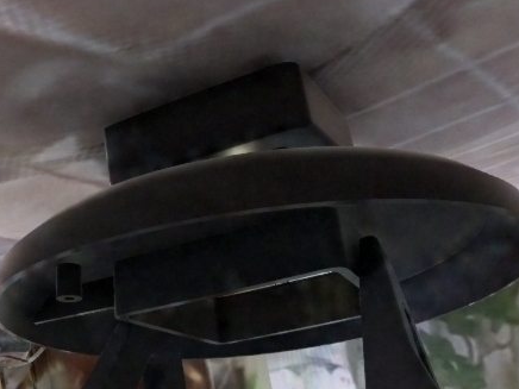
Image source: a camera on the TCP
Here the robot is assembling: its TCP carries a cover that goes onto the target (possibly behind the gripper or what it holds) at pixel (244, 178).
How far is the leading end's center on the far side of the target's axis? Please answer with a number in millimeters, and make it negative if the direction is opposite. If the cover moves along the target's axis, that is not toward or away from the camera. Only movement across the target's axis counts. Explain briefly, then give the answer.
Leading end at (257, 259), target at (244, 178)
Gap along the axis ≈ 17.0 mm
Pushed straight on, it lands at (245, 193)
Its miss has a component of 14.5 px farther from the camera
Scale that way ≈ 1.1 px/mm
Offset = 14.5 / 1.1 = 13.2 mm
Final answer: +13.2
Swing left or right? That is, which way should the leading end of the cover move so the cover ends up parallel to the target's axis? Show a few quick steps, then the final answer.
Leading end at (257, 259)
10 mm back along its center line: (262, 299)
If it were straight, that would be at (265, 300)
The difference has a component of 2.7 px left
At about 4.19 px/mm, that's 2.7 / 4.19 = 0.6 mm
Its back end leans asin(0.6 / 10) = 3° that way, so its leading end points right
Final answer: Left
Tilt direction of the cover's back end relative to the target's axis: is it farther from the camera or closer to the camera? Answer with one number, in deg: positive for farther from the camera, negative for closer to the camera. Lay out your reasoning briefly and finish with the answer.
If it were straight, the cover would be seen about 82° from end-on
It's seen about 73° from end-on
Its back end leans 82 - 73 = 9° closer to the camera, so its leading end points farther from the camera
Final answer: -9
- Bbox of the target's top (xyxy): [101, 120, 363, 216]
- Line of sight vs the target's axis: 74°
